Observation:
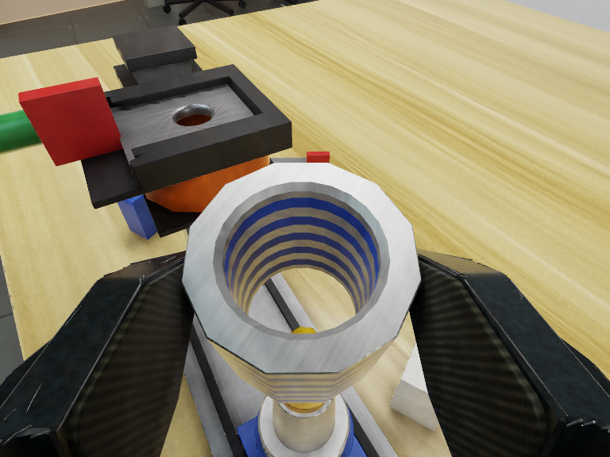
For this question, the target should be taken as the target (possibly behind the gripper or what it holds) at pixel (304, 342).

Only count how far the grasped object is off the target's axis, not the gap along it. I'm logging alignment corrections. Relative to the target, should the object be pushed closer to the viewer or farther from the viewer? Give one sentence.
It should be pushed farther from the viewer.
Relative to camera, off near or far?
Near
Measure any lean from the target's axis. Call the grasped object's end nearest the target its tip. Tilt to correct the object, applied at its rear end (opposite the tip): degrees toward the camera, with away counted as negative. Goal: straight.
-13.3°
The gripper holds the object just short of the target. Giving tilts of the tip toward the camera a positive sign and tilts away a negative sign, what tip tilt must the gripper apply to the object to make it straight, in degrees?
+13.3°
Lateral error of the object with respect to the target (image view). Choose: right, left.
Left
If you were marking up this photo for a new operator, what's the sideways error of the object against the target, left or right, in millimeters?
Left, 0.8 mm
